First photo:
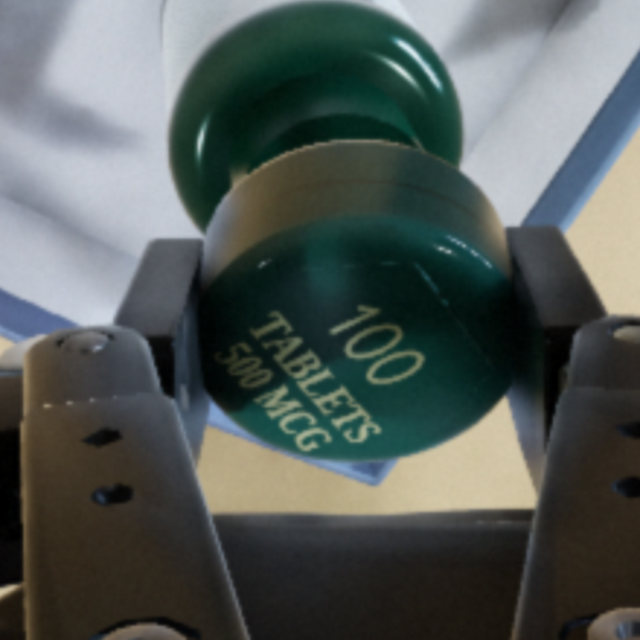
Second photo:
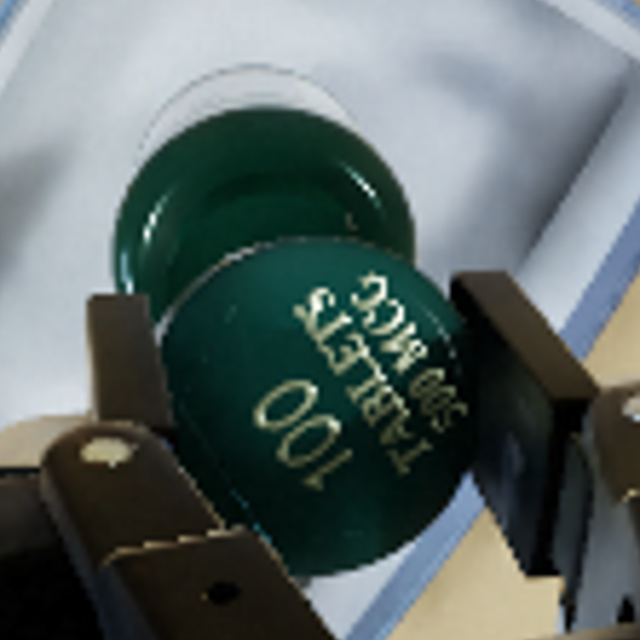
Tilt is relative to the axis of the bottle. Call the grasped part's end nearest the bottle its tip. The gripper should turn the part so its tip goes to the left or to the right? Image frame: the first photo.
So the tip goes to the left.
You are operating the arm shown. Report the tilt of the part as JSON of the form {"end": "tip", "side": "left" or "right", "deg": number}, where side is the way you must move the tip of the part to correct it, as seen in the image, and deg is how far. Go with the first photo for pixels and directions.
{"end": "tip", "side": "left", "deg": 10}
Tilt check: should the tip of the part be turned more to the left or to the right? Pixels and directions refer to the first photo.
left
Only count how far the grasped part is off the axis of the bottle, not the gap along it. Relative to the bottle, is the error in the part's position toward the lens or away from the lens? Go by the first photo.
Toward the lens
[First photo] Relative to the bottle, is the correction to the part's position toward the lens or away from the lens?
Away from the lens
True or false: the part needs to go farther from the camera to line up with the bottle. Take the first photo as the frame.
True
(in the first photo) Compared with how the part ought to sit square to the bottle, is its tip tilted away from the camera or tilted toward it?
Toward it
